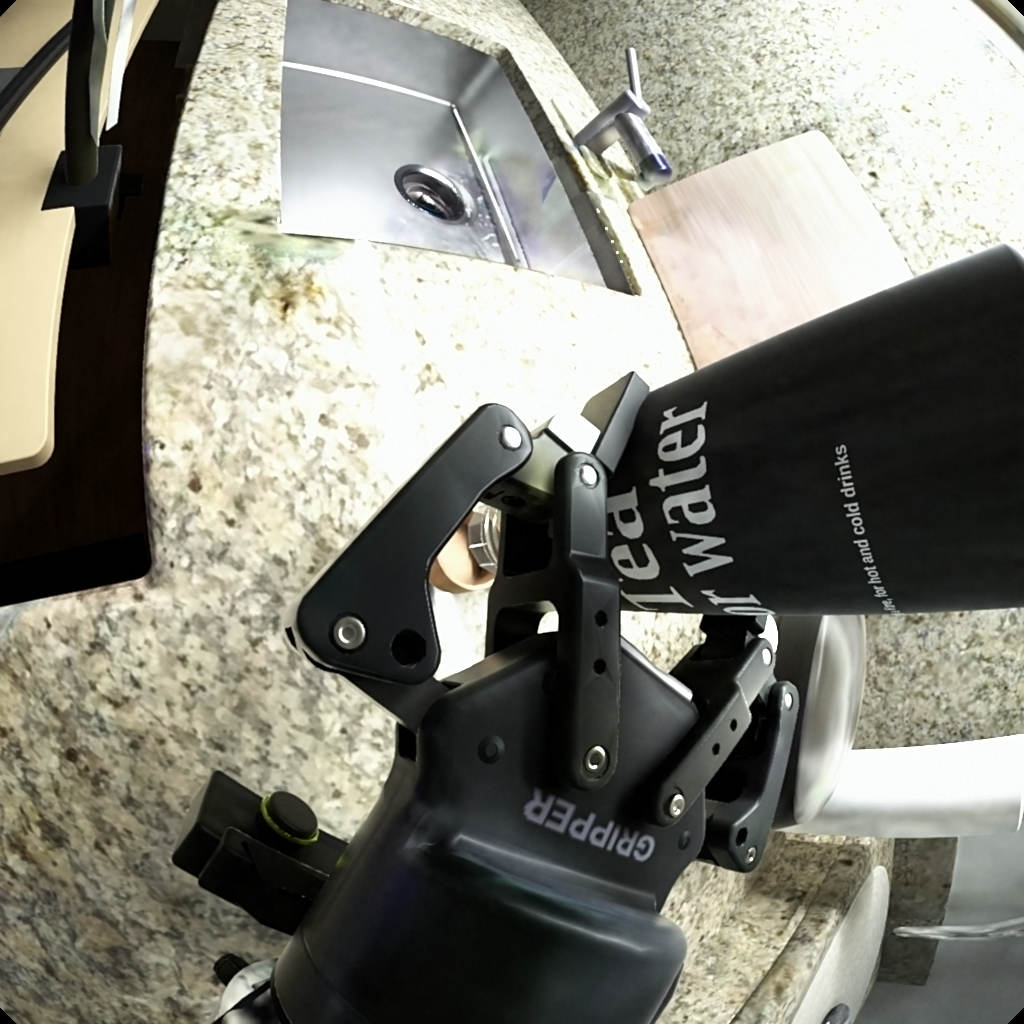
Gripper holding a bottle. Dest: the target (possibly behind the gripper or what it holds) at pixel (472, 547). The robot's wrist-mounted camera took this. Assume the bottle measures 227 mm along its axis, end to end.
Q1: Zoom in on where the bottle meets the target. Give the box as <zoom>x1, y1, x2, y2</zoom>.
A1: <zoom>380, 290, 800, 710</zoom>
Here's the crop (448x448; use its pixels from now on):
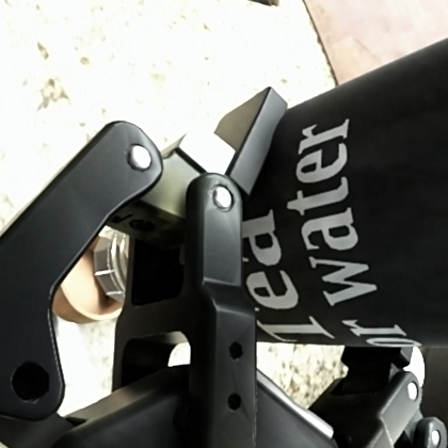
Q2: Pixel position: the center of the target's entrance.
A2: [99, 274]
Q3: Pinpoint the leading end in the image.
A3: [133, 262]
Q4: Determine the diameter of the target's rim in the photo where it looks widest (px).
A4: 82 px
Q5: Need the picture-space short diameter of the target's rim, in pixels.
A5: 67 px
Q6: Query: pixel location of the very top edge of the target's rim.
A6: [85, 235]
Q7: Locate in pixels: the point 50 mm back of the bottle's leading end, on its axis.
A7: [192, 250]
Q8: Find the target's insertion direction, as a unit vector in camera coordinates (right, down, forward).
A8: [-0.59, 0.24, 0.77]
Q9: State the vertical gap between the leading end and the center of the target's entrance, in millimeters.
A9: 30 mm
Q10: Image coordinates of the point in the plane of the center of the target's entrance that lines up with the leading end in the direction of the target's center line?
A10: [99, 273]
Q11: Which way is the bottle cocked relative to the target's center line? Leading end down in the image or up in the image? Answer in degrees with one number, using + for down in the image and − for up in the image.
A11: -3.9
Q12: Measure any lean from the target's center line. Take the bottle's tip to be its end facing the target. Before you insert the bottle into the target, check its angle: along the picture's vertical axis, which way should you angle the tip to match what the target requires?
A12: Down
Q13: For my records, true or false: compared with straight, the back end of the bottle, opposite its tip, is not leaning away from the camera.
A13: True
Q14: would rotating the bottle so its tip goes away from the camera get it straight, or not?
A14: no
